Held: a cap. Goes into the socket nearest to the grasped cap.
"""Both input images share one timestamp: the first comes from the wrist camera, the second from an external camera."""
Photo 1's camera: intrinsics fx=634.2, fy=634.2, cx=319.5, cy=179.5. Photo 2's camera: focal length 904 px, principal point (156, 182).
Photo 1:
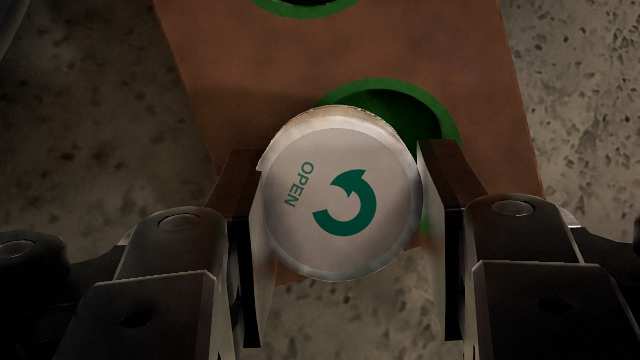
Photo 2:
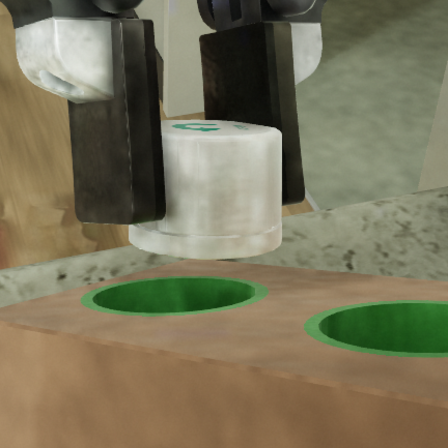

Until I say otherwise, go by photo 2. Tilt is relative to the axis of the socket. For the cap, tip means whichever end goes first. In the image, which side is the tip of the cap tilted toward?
Left
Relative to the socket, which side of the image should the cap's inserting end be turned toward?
Right
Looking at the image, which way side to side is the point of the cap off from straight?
Left
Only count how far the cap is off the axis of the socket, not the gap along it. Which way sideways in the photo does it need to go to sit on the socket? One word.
left
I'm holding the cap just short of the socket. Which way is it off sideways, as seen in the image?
Right.
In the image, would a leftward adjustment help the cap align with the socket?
Yes
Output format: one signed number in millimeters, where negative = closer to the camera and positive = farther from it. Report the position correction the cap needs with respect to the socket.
-5.9
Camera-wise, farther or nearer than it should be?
Farther
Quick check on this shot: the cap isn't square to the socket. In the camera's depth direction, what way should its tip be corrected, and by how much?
Toward the camera, 5°
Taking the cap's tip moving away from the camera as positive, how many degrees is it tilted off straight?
5°
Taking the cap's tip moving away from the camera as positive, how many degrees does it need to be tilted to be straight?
-5°
